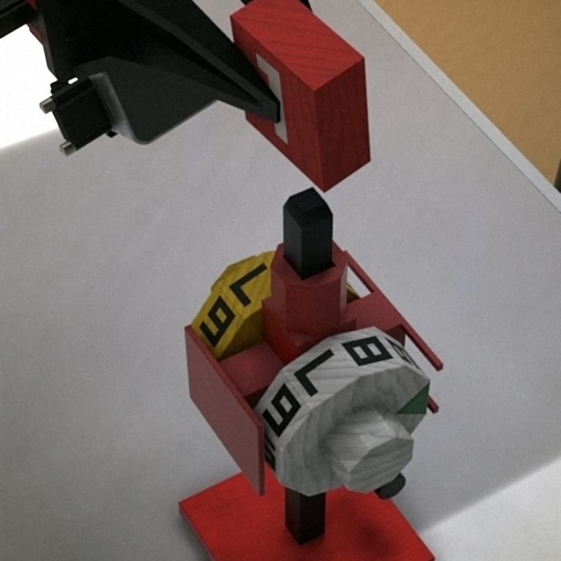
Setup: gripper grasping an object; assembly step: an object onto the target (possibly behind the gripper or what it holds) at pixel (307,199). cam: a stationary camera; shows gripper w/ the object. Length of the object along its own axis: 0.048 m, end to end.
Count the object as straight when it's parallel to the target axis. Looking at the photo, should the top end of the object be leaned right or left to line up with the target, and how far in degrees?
Right, 4°

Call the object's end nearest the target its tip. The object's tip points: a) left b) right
b

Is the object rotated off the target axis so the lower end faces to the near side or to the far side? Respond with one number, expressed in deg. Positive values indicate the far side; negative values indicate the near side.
8

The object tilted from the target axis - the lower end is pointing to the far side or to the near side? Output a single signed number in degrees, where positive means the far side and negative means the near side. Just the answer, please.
8

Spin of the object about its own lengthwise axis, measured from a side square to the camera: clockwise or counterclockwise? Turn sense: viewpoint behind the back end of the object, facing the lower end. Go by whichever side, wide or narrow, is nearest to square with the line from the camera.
counterclockwise

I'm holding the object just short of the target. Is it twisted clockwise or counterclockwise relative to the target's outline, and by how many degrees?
Counterclockwise, 13 degrees.

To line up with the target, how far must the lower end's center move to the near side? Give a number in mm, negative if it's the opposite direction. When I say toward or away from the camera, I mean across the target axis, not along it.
11

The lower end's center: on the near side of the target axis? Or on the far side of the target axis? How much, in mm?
11 mm to the far side
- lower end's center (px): [307, 140]
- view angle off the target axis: 45°
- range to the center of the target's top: 50.9 cm
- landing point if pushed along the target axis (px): [307, 174]
